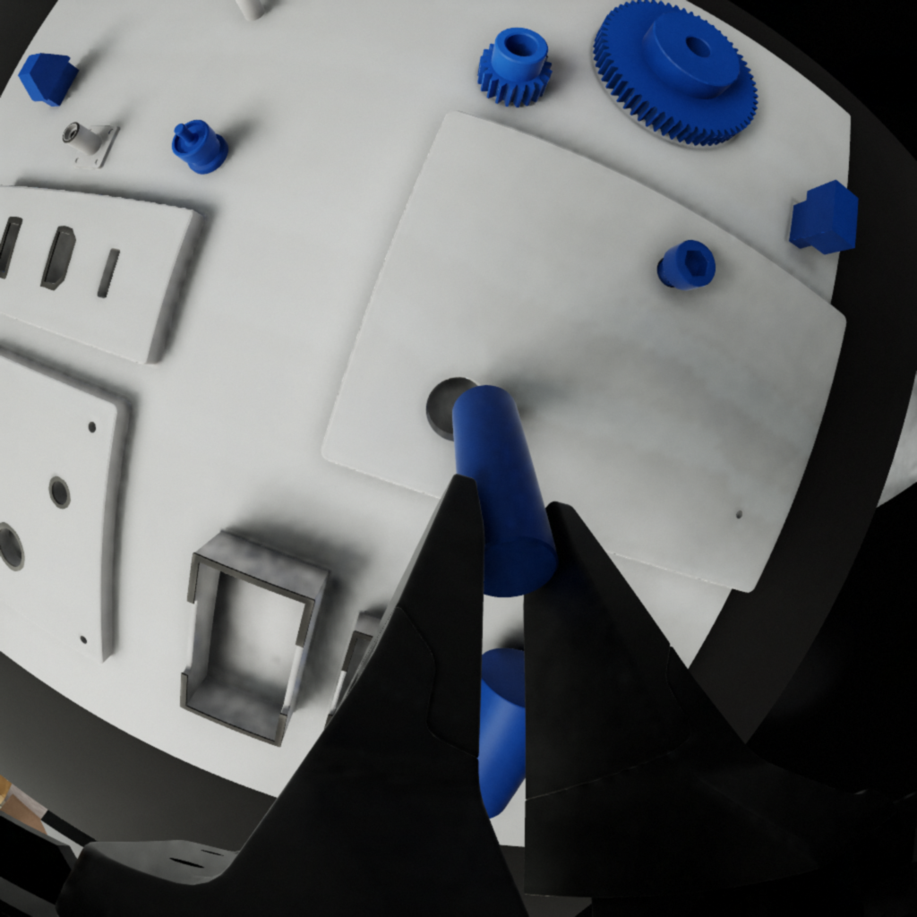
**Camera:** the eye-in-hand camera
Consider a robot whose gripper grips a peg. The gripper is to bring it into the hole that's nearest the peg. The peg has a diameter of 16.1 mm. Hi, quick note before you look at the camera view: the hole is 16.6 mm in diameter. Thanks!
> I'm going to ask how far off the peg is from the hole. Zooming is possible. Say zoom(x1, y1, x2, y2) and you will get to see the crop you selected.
zoom(290, 240, 670, 620)
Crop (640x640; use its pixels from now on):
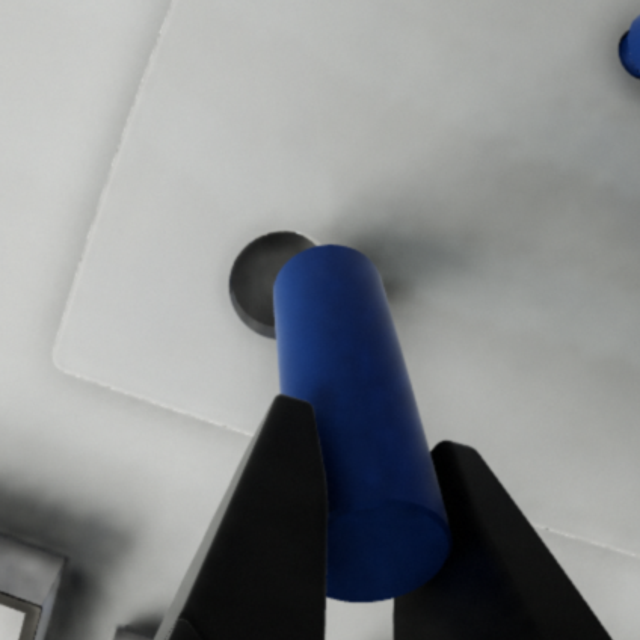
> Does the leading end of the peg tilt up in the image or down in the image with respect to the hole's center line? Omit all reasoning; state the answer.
up
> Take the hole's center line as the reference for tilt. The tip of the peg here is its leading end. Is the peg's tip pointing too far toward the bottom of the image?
No
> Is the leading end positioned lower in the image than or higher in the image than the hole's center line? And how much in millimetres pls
0.3 mm lower
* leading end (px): (327, 291)
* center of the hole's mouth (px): (284, 285)
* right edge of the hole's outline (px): (338, 285)
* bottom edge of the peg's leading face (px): (324, 336)
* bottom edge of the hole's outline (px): (284, 339)
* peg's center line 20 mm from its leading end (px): (342, 374)
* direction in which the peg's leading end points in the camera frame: [-0.05, -0.61, 0.79]
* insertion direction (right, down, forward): [-0.04, -0.19, 0.98]
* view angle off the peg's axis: 32°
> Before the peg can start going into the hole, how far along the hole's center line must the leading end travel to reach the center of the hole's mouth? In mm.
Hard to tell from nearly end-on: roughly 2 to 15 mm. A look from the side would help.
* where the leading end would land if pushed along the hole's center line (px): (323, 287)
